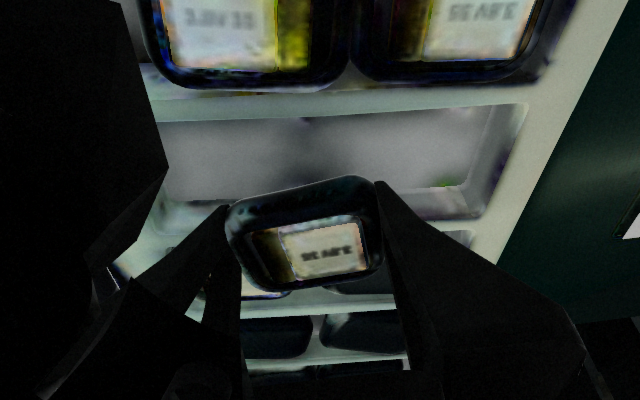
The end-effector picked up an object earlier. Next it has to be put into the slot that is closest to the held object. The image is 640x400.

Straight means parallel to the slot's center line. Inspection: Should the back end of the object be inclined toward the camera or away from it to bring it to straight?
The back end should be inclined 2° away from the camera.
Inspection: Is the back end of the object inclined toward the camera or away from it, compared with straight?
The back end is inclined 2° toward the camera.
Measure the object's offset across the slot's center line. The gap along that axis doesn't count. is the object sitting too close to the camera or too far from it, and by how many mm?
too far from the camera, 15 mm
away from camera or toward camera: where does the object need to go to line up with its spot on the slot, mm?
toward camera, 15 mm
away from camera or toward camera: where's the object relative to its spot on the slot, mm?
away from camera, 15 mm
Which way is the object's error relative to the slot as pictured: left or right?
Left
